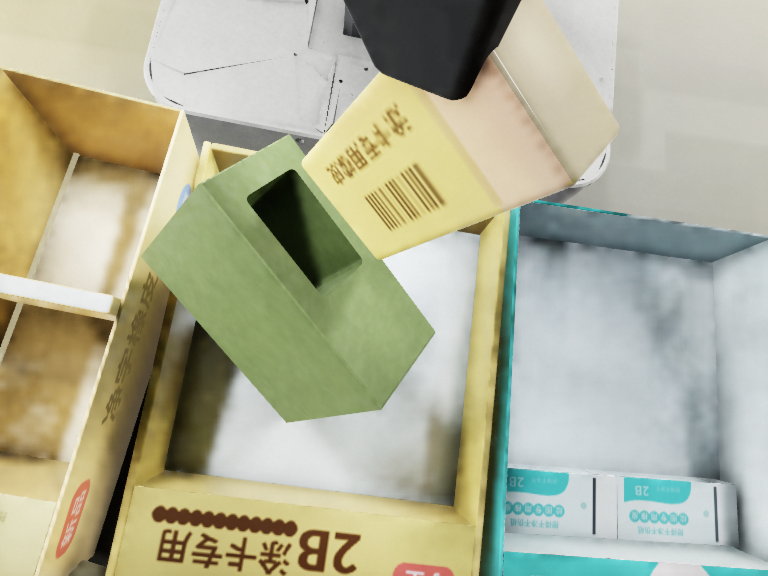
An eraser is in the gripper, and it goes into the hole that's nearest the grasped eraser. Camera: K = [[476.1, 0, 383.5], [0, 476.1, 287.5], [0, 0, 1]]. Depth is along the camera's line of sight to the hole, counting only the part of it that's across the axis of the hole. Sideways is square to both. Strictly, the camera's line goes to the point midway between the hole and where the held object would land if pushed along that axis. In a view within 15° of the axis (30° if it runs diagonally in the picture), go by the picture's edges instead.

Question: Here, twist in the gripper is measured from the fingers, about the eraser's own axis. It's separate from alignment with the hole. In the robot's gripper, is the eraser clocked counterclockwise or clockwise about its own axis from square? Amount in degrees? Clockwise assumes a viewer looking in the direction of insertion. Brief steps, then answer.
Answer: Across its leading end, its midline runs from (321, 146) to (397, 243)
Square in the fingers, that would run from (322, 145) to (396, 244)
So it's rolled about 2° counterclockwise
Answer: Counterclockwise, 2°

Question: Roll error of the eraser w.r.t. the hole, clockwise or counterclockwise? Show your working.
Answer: Across its leading end, its midline runs from (321, 146) to (397, 243)
Matched to the hole, that would run from (322, 145) to (396, 244)
So it's rolled about 2° counterclockwise
Answer: Counterclockwise

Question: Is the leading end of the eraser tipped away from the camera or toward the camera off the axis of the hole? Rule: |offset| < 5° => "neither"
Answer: Away

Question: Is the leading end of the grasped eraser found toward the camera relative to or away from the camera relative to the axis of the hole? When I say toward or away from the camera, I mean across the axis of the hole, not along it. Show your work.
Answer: Leading end at (360, 196), hole at (308, 232)
Gap along the axis ≈ 18.2 mm
Pushed straight in, it lands at (315, 227)
Its miss has a component of 8.7 px away from the camera
Scale that way ≈ 3.23 px/mm
Offset = 8.7 / 3.23 = 2.7 mm
Answer: Away

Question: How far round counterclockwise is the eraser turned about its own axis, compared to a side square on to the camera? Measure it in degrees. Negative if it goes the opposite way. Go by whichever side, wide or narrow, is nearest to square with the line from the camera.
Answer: 5
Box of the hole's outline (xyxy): [244, 167, 364, 300]
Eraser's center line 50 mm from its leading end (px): (533, 75)
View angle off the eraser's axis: 31°
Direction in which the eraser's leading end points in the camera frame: [-0.47, 0.12, 0.88]
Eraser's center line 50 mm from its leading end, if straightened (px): (576, 45)
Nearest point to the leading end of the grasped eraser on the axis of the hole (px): (353, 201)
